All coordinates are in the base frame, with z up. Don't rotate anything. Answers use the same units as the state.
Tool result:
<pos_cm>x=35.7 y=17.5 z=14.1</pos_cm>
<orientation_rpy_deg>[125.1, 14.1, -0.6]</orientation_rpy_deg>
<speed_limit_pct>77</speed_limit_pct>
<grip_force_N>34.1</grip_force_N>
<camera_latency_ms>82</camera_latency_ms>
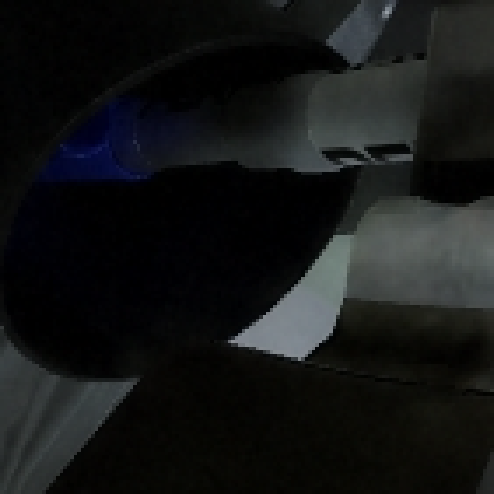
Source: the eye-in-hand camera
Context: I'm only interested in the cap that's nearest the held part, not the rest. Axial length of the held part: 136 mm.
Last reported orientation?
[125.1, 14.1, -0.6]
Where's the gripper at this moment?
x=35.7 y=17.5 z=14.1
